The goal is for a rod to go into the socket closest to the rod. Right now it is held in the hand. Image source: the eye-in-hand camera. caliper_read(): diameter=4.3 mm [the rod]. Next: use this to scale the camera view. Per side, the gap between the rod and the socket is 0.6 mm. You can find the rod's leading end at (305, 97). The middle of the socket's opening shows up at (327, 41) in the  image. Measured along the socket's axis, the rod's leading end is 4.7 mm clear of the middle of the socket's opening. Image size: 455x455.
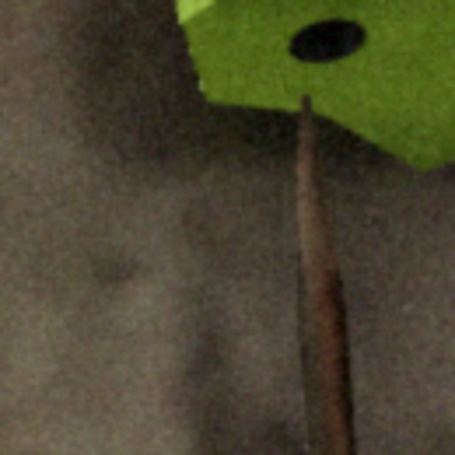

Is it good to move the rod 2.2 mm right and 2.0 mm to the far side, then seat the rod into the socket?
Yes. It's already straight, so go ahead.
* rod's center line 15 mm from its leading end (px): (319, 294)
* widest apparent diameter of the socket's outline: 68 px
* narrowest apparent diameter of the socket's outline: 37 px
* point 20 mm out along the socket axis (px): (347, 302)
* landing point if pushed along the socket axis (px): (299, 33)
